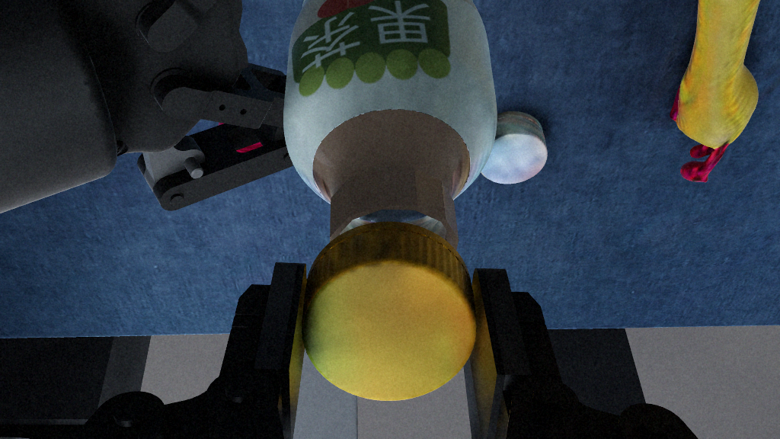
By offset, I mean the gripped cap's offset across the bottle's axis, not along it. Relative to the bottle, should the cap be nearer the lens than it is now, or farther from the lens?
Farther
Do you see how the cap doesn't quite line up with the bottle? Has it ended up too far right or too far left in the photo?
It's ended up too far left.
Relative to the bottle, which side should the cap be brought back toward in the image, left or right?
Right
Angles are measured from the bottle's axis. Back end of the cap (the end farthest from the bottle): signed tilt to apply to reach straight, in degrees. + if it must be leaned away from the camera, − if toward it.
19.7°
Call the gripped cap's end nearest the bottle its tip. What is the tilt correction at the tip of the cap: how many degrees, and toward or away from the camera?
19.7° toward the camera
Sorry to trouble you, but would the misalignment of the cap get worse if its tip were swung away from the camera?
Yes
